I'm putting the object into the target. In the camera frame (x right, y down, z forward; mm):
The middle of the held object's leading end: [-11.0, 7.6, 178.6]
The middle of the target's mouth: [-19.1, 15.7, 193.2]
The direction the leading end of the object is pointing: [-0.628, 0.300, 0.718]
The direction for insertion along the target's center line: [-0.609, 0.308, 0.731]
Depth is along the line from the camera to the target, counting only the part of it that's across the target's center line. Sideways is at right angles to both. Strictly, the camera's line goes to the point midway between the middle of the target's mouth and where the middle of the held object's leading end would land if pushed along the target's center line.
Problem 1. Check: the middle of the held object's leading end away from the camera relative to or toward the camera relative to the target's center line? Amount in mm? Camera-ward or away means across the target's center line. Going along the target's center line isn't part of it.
2 mm toward
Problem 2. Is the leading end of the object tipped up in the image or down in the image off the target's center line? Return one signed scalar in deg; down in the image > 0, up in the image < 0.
-1
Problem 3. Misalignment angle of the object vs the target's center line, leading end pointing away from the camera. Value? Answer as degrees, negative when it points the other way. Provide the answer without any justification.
-1
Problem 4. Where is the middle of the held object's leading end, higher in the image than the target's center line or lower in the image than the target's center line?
Higher
